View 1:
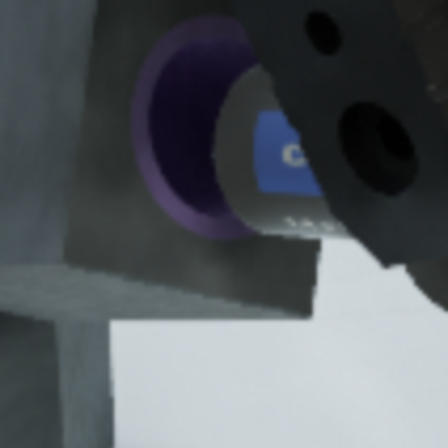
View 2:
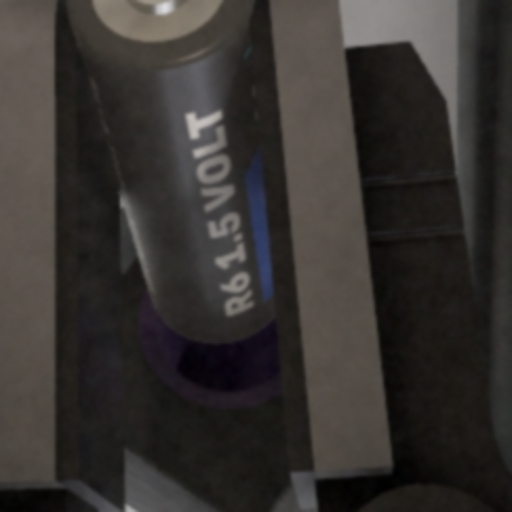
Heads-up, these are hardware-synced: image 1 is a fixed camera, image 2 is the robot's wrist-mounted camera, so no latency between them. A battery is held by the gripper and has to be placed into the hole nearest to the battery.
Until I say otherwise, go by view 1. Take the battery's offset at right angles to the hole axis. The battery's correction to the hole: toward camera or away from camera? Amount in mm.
Toward camera, 1.3 mm.
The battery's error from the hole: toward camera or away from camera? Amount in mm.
Away from camera, 1.3 mm.
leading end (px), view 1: (272,147)
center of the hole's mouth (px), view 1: (222,127)
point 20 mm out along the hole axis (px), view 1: (382,108)
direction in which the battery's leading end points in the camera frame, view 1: [-0.71, -0.10, 0.69]
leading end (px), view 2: (219,282)
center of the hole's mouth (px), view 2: (228,319)
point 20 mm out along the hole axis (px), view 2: (215,247)
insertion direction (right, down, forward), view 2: [0.14, 0.47, 0.87]
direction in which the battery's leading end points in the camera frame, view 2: [0.16, 0.56, 0.81]
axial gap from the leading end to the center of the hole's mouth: 4.7 mm
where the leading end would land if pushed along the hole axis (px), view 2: (221,298)
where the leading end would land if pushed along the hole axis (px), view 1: (237,151)
